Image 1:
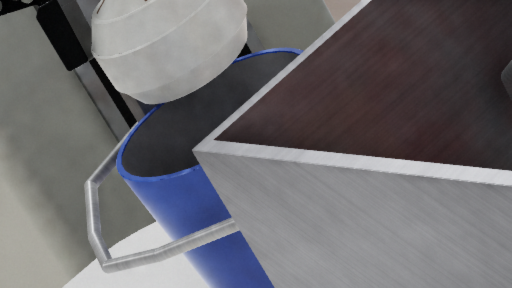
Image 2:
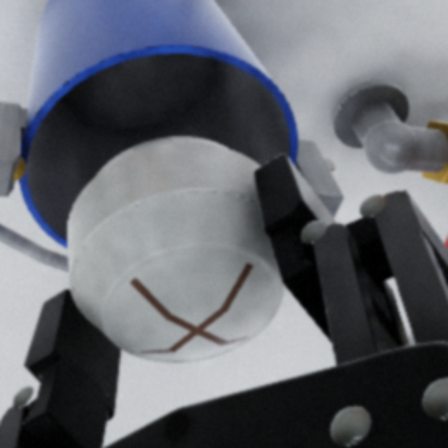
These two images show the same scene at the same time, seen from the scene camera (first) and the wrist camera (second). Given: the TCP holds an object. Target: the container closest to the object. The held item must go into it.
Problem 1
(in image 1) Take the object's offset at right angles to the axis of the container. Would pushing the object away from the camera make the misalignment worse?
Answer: Yes

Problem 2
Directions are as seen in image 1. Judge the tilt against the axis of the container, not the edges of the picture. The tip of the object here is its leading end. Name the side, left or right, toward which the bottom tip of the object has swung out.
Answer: right

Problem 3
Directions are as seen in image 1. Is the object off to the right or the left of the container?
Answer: It's off to the right.

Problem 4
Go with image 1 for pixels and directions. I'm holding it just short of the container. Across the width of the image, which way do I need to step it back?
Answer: To the left.
